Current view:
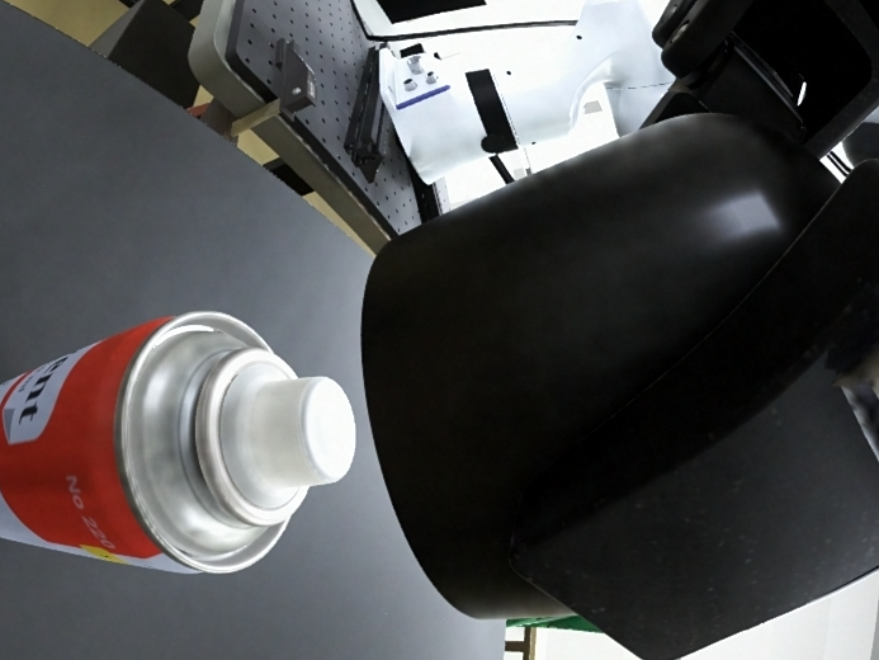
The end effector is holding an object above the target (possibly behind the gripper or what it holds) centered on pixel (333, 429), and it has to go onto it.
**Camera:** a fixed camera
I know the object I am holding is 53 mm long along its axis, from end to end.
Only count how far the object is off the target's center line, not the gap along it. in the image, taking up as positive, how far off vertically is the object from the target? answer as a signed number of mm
-0.8 mm
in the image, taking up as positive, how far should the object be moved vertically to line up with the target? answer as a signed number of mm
+0.8 mm
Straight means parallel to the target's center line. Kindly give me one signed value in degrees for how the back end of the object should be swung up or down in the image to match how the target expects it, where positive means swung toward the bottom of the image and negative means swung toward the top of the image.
+7°
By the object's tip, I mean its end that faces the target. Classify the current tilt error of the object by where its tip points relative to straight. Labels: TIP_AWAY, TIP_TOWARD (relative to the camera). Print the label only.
TIP_AWAY
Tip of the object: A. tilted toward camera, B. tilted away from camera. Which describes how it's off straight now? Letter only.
B
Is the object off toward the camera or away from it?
toward
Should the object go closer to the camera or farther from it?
Farther
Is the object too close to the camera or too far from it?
Too close
